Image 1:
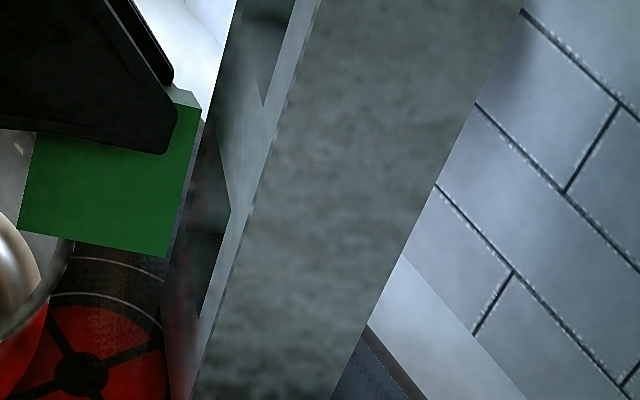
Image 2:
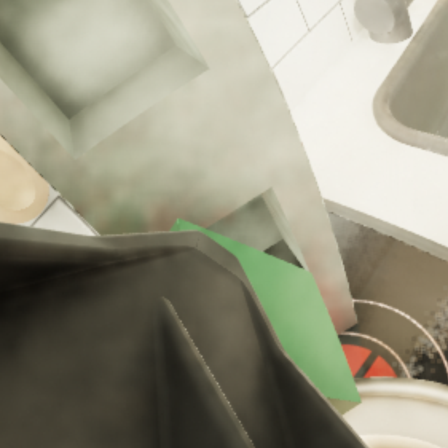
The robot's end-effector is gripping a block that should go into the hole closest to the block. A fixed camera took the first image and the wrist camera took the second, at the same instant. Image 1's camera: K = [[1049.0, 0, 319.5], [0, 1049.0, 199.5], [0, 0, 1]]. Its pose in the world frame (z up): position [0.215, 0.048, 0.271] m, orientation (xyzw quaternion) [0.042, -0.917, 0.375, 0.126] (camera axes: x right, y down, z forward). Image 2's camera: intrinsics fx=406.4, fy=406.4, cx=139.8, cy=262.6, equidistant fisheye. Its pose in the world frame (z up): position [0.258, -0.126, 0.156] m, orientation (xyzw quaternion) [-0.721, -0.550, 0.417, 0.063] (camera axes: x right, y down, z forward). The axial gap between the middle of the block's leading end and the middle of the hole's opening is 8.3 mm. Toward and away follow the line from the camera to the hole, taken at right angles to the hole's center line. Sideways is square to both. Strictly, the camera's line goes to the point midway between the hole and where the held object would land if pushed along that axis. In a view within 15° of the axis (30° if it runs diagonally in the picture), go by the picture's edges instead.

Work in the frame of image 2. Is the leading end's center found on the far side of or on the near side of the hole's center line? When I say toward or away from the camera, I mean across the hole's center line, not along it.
near side
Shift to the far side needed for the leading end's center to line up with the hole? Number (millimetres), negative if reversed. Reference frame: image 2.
10.5
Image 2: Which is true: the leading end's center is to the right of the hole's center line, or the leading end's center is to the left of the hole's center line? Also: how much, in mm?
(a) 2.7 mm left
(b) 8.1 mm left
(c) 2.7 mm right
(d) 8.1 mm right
b
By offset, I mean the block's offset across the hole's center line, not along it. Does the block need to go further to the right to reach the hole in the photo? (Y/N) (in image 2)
Y
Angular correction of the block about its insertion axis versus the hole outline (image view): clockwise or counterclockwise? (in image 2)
clockwise
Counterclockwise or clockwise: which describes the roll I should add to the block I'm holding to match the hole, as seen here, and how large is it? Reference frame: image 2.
Clockwise, 31°.
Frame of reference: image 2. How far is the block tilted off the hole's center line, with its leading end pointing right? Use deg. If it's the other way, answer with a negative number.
10
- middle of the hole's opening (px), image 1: [205, 222]
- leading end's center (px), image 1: [179, 172]
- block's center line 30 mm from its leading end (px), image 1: [62, 146]
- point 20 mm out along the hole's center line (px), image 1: [130, 220]
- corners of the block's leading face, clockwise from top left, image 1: [191, 91], [202, 109], [165, 258], [158, 227]
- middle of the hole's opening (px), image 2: [248, 270]
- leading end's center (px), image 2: [220, 284]
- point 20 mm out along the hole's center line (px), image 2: [278, 325]
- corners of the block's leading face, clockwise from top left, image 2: [178, 217], [311, 272], [249, 333], [124, 297]
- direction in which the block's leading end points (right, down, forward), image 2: [-0.03, -0.69, 0.73]
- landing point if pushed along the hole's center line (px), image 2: [209, 262]
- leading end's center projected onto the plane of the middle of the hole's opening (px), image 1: [210, 173]
